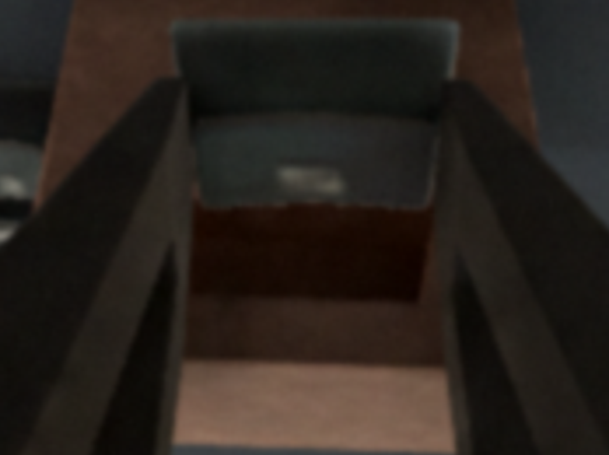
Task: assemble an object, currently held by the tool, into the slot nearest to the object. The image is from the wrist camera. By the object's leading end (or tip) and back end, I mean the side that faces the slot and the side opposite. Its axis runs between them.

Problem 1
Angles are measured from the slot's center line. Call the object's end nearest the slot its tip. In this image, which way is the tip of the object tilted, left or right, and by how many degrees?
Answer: Right, 4 degrees

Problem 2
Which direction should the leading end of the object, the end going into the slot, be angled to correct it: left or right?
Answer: left

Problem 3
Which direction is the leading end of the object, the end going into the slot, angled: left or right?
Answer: right

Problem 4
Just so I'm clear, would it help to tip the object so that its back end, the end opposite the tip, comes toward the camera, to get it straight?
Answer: Yes

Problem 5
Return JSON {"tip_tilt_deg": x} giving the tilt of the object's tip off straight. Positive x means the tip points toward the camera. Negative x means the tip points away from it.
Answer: {"tip_tilt_deg": 3}
